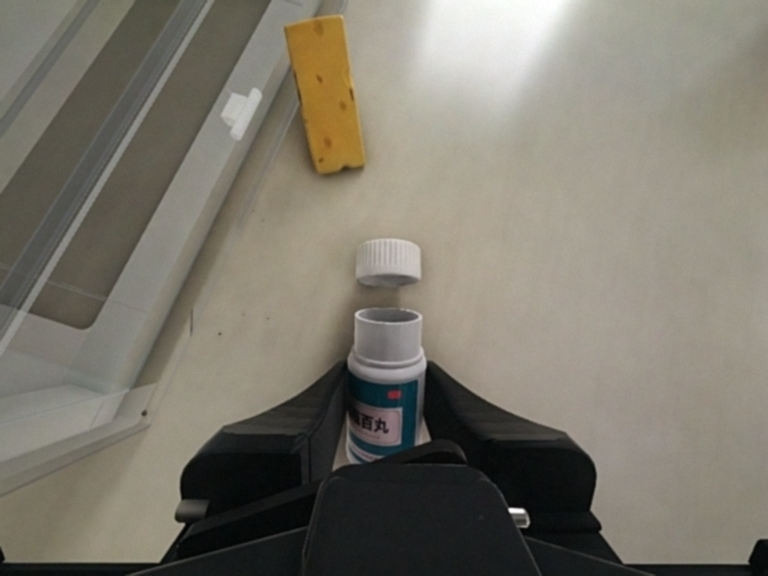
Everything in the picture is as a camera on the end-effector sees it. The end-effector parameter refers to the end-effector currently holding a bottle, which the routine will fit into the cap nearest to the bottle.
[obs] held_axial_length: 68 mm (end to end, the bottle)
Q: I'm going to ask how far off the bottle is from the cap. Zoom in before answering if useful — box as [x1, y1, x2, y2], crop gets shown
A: [190, 186, 580, 576]
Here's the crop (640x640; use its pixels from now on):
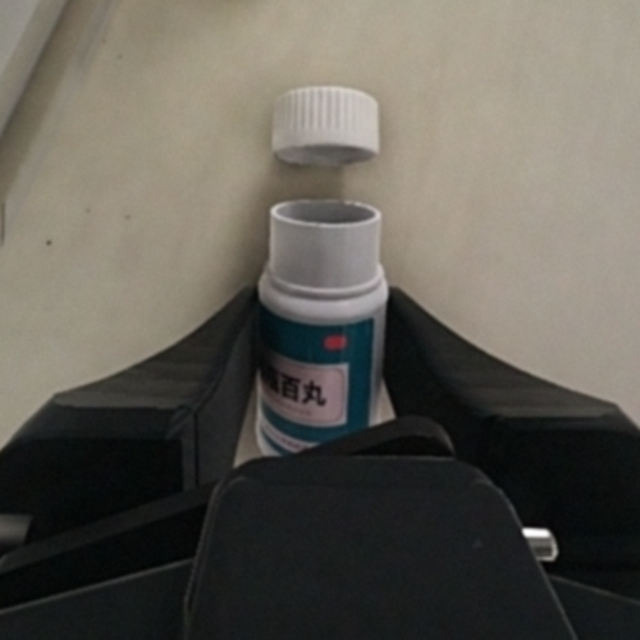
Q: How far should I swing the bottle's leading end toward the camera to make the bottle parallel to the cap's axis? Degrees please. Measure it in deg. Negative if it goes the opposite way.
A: -16
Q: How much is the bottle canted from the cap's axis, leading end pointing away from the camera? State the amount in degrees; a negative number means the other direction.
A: -16
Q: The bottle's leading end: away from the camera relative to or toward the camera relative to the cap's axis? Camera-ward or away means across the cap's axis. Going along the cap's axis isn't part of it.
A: toward
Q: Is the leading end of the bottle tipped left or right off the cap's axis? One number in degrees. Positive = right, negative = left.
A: +1
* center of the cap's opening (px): x=325, y=155
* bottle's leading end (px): x=325, y=211
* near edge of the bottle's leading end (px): x=325, y=225
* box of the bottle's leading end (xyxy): [271, 200, 380, 226]
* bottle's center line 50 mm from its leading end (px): x=320, y=377
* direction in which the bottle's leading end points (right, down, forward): [0.03, -0.99, -0.12]
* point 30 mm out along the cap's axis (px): x=323, y=246
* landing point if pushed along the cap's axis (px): x=326, y=142
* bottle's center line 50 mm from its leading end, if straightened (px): x=323, y=406
